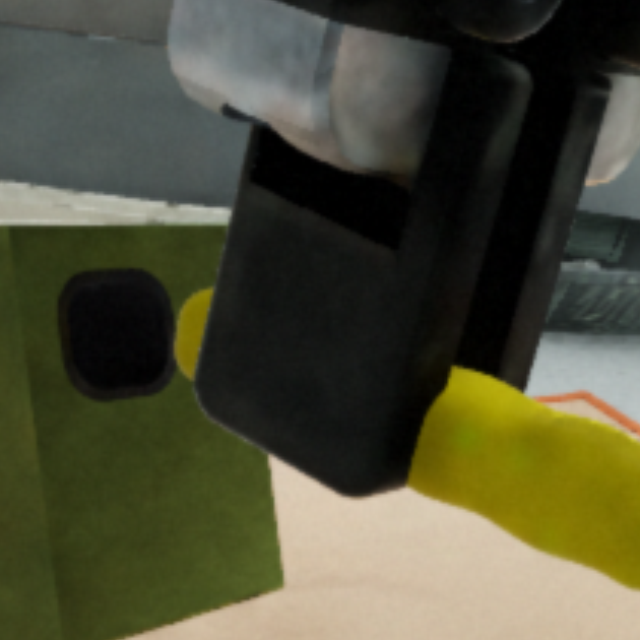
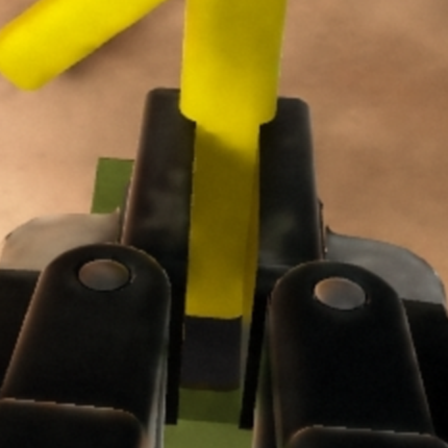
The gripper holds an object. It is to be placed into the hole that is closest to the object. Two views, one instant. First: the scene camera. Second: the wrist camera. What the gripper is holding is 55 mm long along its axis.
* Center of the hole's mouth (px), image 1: (120, 334)
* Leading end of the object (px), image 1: (206, 323)
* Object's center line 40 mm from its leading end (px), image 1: (539, 470)
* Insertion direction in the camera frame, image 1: [-0.85, 0.06, 0.53]
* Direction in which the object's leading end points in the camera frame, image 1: [-0.82, -0.33, 0.47]
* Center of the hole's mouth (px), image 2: (205, 345)
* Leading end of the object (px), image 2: (210, 304)
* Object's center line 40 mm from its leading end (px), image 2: (233, 40)
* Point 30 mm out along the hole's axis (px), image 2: (215, 241)
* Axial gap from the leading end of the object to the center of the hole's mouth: 13 mm
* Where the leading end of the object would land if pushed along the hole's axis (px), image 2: (206, 345)
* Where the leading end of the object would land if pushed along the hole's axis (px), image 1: (118, 335)
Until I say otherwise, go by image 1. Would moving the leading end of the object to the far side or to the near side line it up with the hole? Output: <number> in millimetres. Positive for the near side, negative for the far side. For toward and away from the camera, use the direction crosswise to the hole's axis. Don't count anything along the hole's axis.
0
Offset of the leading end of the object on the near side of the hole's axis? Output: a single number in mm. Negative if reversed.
0
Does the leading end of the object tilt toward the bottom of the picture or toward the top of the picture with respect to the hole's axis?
Up
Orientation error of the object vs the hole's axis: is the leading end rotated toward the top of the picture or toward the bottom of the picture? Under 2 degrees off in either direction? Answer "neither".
Up
